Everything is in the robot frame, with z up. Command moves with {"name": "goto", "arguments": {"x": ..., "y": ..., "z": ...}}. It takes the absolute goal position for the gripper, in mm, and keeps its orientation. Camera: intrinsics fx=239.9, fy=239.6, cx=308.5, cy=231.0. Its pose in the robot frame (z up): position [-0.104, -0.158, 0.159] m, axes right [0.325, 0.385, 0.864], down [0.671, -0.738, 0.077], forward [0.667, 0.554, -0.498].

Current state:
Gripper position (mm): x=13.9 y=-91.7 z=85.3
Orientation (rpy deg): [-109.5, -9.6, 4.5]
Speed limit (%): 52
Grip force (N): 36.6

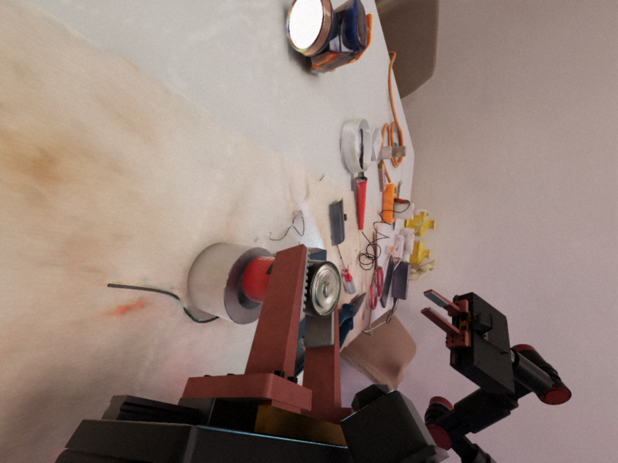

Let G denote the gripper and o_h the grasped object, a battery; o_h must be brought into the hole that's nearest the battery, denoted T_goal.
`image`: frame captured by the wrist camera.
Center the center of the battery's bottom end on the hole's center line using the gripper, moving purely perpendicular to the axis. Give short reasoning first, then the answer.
Now at x=13.9 y=-91.7 z=85.3
Move by x=4.3 y=-4.0 z=0.0
x: 13.9 + 4.3 = 18.2
y: -91.7 - 4.0 = -95.7
z: 85.3 + 0.0 = 85.3
Answer: {"name": "goto", "arguments": {"x": 18.2, "y": -95.7, "z": 85.3}}
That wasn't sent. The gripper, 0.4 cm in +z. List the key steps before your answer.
Now at x=13.9 y=-91.7 z=85.3
Move by x=0.0 y=0.0 z=4.0
x: 13.9 + 0.0 = 13.9
y: -91.7 + 0.0 = -91.7
z: 85.3 + 4.0 = 89.3
Answer: {"name": "goto", "arguments": {"x": 13.9, "y": -91.7, "z": 89.3}}
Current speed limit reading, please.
52%
